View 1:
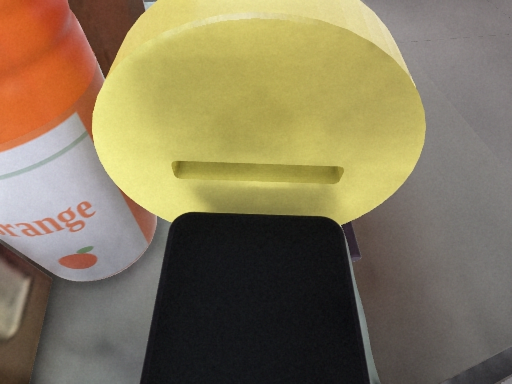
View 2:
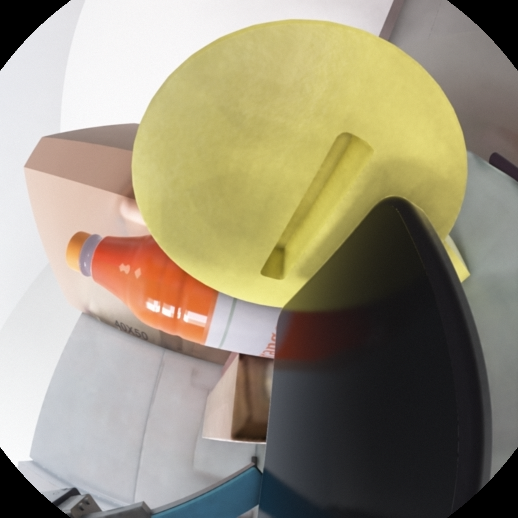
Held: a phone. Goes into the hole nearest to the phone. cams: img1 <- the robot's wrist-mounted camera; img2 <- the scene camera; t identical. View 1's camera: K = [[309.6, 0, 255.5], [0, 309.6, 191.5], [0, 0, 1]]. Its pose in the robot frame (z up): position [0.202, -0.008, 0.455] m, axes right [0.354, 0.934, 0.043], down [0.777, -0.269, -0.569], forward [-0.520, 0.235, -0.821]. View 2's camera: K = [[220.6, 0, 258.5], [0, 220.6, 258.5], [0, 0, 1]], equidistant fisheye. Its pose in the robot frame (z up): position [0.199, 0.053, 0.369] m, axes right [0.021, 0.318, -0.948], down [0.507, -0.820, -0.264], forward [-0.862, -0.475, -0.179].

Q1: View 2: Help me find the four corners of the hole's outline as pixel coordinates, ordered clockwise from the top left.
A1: (341, 128), (377, 148), (282, 281), (258, 274)

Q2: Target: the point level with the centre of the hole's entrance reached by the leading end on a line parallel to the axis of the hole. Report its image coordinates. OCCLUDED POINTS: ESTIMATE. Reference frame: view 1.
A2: (257, 183)

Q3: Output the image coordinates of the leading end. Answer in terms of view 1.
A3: (257, 217)

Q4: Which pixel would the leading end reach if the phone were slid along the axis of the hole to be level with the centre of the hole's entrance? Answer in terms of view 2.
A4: (324, 231)

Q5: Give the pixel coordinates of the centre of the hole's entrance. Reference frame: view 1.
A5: (258, 172)

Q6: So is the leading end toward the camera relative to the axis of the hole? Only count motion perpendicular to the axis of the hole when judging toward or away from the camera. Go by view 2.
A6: no

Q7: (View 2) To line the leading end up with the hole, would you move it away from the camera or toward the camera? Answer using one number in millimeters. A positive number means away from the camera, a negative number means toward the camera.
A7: -4.6

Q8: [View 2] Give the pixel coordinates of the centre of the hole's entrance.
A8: (305, 225)

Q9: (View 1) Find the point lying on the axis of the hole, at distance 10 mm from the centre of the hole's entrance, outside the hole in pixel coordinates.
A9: (257, 190)

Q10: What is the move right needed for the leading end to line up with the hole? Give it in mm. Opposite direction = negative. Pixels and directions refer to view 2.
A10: -7.4

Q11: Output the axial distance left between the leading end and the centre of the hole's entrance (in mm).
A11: 19.2 mm

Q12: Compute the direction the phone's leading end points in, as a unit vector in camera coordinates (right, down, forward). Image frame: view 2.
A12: [0.10, -0.77, 0.63]

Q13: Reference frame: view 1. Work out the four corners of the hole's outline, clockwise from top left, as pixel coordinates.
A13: (169, 160), (346, 166), (338, 184), (175, 178)

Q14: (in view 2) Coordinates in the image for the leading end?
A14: (329, 269)

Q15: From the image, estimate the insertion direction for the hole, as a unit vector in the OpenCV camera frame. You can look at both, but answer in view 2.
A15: [0.10, -0.77, 0.63]

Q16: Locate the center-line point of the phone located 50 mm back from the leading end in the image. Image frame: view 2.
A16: (336, 422)

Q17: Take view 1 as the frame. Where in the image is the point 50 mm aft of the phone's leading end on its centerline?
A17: (256, 334)

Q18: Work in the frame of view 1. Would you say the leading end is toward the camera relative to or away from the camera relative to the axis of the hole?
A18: away

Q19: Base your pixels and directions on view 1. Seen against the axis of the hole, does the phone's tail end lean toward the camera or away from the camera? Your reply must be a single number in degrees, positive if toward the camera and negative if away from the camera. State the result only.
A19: 0
